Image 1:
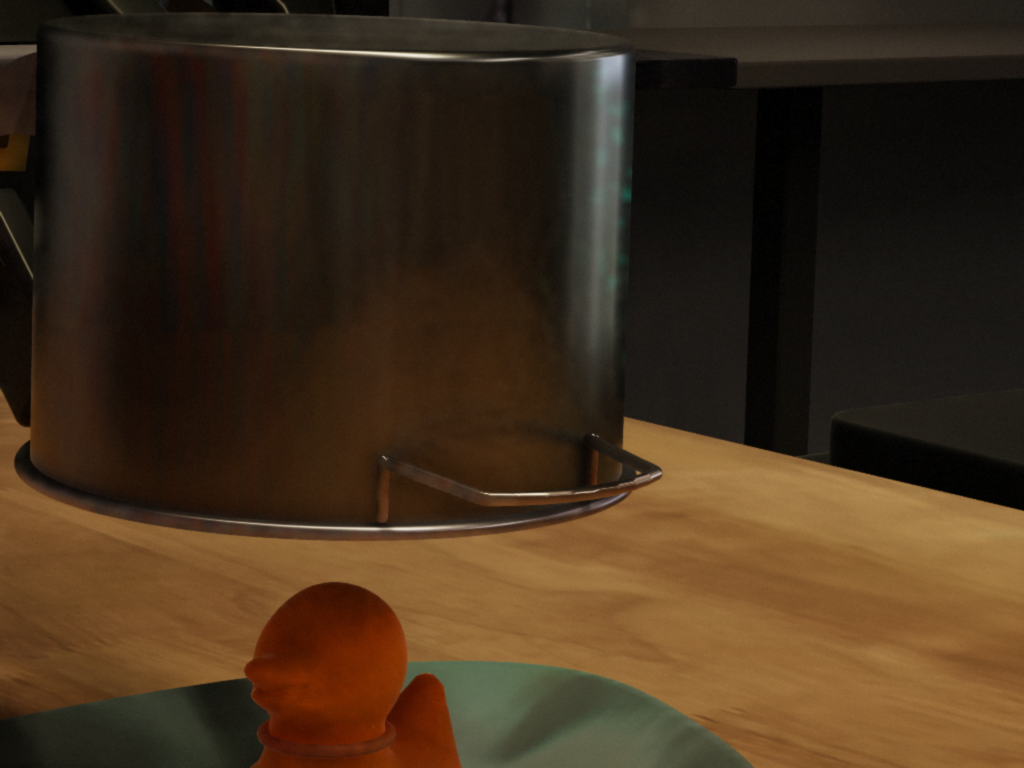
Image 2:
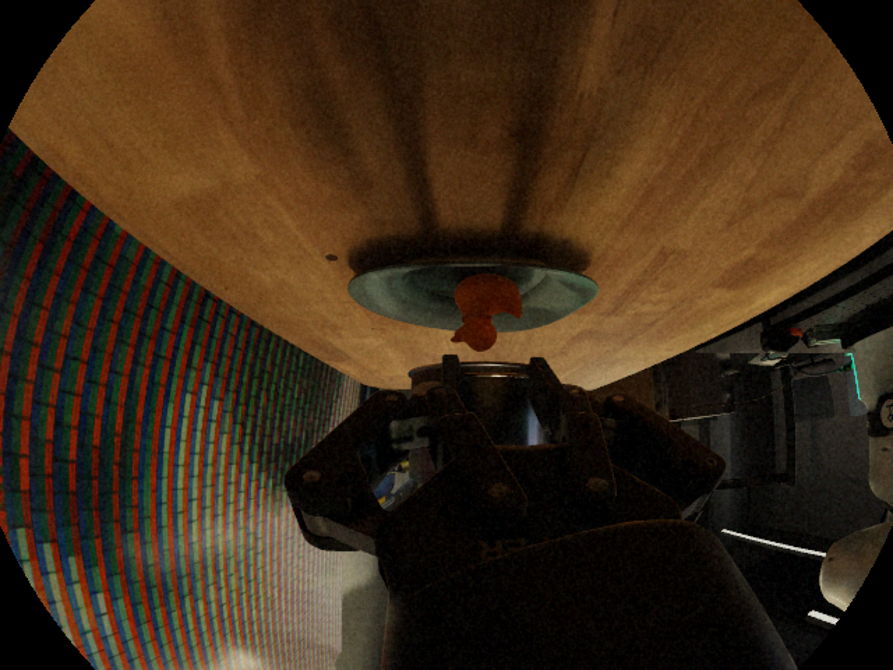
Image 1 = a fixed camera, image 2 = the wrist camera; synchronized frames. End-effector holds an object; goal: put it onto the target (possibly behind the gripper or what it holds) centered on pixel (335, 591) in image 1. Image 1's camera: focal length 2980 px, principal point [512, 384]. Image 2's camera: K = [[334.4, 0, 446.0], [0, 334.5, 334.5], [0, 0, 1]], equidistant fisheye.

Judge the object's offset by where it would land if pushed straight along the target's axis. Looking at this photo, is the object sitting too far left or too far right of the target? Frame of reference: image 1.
It's sitting too far left.
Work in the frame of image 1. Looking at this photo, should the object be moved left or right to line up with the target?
It should be moved right.
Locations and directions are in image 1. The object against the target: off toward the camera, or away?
away
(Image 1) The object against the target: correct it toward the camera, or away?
toward the camera
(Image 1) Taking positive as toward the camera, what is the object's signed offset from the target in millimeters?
-1.9 mm
